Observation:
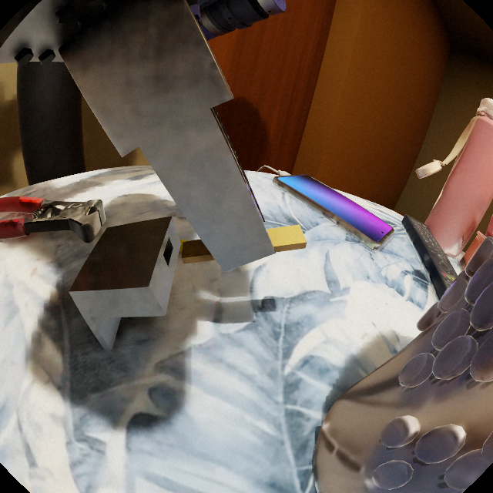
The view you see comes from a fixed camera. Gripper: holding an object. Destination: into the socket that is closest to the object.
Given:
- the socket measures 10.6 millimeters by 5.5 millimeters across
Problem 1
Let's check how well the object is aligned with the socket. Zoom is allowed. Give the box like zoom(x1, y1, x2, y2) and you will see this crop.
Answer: zoom(110, 210, 210, 310)
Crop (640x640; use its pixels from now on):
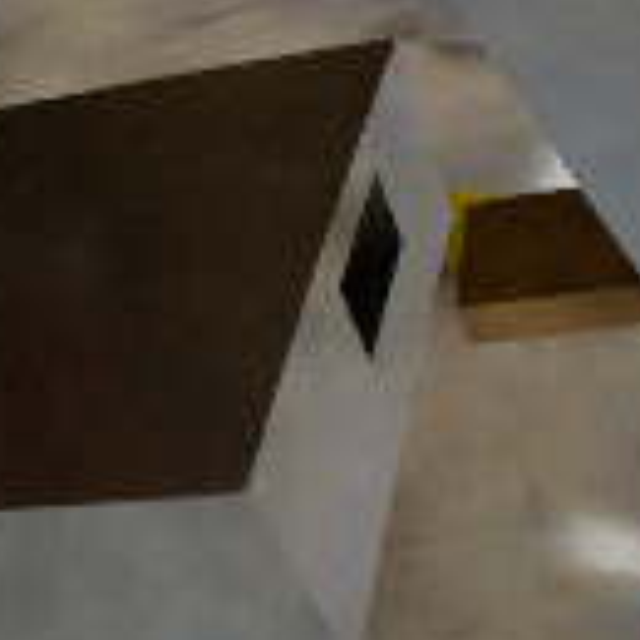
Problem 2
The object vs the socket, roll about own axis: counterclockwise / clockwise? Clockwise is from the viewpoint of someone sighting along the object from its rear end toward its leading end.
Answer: Counterclockwise
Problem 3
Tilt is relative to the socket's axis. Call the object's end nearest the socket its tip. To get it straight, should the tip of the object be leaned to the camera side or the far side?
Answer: Lean it 4° to the far side.
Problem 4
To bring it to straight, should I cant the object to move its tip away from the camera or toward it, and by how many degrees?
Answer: Tip away from the camera, 4°
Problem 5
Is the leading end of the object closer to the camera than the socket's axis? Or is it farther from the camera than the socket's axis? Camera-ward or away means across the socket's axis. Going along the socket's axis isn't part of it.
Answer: Farther
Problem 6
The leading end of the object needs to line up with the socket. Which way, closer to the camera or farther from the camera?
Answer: Closer
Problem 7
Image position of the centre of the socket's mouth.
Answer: (372, 264)
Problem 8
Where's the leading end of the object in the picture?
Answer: (465, 274)
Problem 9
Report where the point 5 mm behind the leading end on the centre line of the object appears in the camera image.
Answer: (547, 262)
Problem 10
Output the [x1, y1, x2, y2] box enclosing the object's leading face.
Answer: [455, 204, 474, 346]
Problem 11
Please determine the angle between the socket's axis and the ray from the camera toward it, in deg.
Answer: 70°
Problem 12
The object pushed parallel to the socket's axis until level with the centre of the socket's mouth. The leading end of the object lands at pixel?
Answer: (395, 282)
